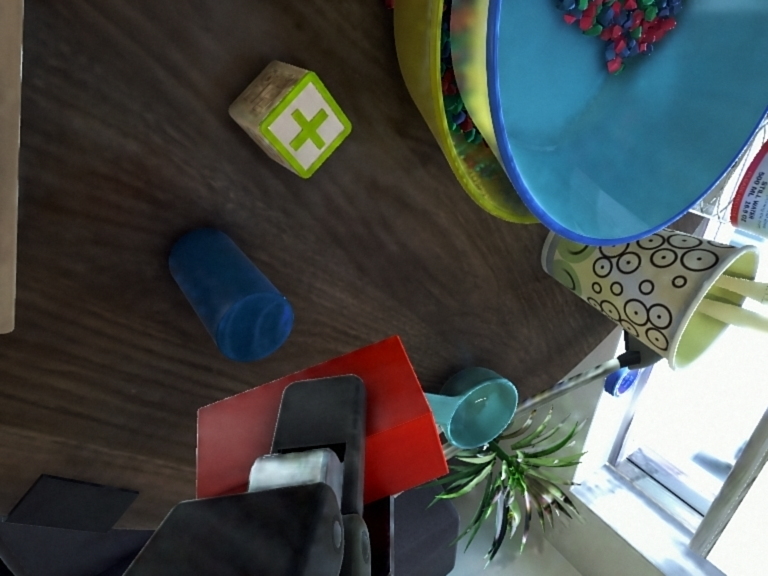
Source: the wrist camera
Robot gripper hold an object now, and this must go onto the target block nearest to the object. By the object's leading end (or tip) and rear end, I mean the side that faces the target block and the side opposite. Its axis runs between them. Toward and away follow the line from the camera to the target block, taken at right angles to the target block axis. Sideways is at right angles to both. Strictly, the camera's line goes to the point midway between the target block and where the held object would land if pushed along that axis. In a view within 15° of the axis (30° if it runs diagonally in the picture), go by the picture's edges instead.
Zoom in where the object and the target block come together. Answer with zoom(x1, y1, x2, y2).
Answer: zoom(130, 266, 440, 576)
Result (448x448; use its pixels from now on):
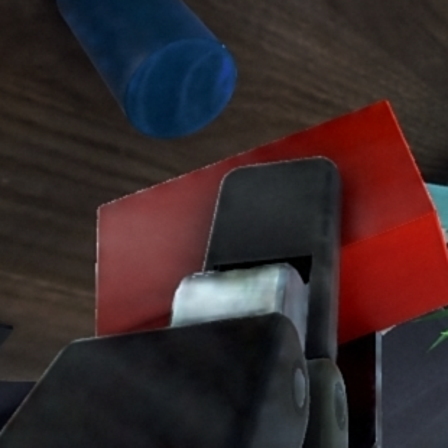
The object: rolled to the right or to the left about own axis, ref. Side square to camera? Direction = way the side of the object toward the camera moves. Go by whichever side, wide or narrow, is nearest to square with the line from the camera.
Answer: left
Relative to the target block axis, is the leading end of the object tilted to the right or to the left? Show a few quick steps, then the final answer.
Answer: Leading end at (267, 195)
10 mm back along its center line: (275, 233)
If it were straight, that would be at (290, 226)
The difference has a component of 16.8 px to the left
At about 5.19 px/mm, that's 16.8 / 5.19 = 3.2 mm
Its rear end leans asin(3.2 / 10) = 19° that way, so its leading end points to the right
So: right
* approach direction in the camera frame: [-0.57, -0.45, 0.68]
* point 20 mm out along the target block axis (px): (218, 134)
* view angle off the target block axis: 40°
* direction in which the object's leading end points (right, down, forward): [-0.27, -0.57, 0.78]
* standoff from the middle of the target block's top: 43.7 mm
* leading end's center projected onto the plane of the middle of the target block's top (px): (183, 89)
